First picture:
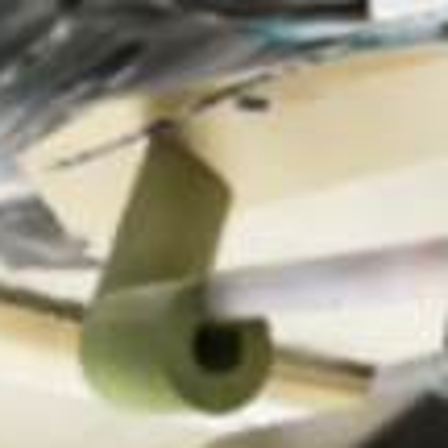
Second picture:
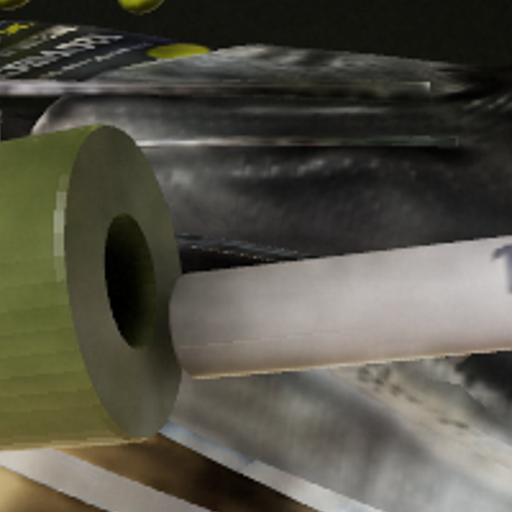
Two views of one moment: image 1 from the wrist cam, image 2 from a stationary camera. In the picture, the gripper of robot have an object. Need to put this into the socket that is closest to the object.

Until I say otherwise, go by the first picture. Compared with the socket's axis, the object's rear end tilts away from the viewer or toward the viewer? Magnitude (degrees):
0.9° away
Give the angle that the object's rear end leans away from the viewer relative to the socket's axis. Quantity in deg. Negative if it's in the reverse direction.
+0.9
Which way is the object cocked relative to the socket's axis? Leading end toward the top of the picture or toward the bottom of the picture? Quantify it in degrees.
0.1° up
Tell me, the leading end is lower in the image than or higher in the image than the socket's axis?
Higher
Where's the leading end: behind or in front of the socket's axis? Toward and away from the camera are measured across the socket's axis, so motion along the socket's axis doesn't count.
Behind
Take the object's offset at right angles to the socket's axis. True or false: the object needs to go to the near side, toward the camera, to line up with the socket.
True
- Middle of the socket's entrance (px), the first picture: [217, 346]
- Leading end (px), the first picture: [223, 294]
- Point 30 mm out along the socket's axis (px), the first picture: [338, 338]
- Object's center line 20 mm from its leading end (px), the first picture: [301, 285]
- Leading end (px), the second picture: [186, 326]
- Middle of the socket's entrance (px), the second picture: [132, 281]
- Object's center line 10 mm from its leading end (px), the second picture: [311, 314]
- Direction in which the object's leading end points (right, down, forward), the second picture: [-0.94, 0.11, 0.32]
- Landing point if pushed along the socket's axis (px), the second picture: [173, 327]
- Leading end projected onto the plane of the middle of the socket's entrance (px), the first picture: [219, 294]
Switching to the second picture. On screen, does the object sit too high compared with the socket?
No
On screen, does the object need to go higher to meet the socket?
Yes
